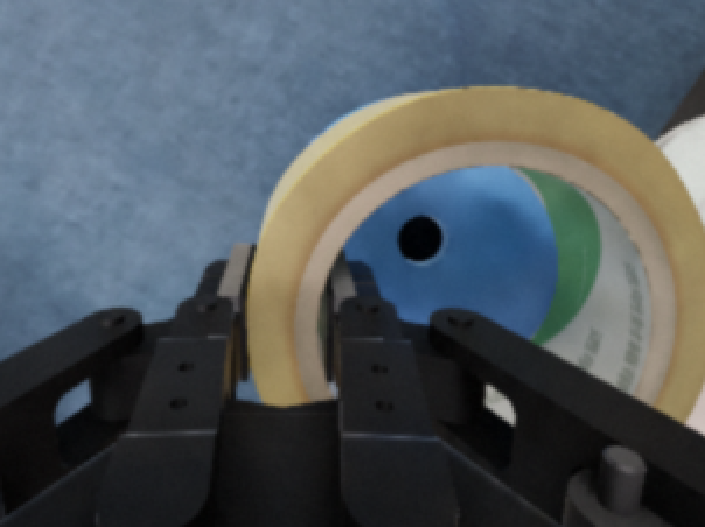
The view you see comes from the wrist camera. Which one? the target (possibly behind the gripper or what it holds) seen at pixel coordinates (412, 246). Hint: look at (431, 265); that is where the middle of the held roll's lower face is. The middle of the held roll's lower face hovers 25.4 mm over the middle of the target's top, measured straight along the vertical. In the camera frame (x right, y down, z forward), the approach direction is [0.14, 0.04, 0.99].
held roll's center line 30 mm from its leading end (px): (459, 300)
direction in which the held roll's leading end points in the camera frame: [0.02, -0.15, 0.99]
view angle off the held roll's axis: 22 deg
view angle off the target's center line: 7 deg
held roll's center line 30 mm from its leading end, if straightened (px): (446, 278)
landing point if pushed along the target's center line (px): (422, 257)

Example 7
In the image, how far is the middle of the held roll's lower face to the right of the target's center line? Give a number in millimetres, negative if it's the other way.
3

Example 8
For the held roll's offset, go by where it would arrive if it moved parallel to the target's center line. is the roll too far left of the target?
no

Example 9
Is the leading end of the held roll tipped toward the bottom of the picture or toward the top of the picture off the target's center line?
up

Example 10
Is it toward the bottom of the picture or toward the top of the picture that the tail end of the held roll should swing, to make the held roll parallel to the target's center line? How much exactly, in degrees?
up, 11 deg

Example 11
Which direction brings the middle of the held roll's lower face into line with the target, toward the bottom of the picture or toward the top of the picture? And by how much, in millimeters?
up, 4 mm

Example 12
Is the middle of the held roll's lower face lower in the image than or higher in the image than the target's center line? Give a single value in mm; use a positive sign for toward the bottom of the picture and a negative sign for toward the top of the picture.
4
